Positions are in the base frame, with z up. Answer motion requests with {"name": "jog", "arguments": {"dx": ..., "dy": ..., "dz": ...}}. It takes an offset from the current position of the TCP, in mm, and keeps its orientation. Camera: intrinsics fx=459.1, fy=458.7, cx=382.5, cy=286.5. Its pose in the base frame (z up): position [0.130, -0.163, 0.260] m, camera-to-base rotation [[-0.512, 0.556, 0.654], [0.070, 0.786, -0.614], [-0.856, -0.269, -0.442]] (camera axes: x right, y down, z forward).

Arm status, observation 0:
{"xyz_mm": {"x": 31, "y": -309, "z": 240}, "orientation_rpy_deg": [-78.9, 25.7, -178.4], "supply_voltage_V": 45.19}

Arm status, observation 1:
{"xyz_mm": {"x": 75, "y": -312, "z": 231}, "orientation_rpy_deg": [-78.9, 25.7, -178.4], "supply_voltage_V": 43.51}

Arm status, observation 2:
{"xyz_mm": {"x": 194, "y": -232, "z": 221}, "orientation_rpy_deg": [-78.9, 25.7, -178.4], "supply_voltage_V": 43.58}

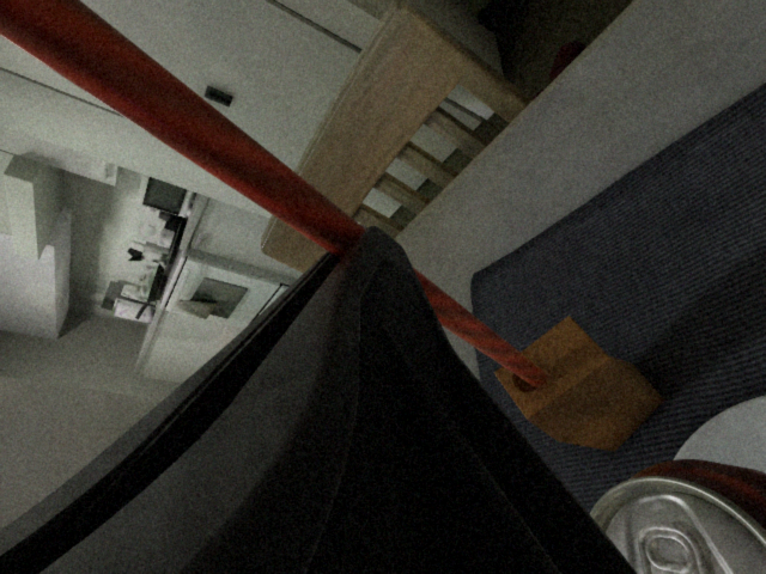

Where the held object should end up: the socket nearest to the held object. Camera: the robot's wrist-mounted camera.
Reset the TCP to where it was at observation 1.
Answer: {"name": "jog", "arguments": {"dx": -119, "dy": -80, "dz": 10}}
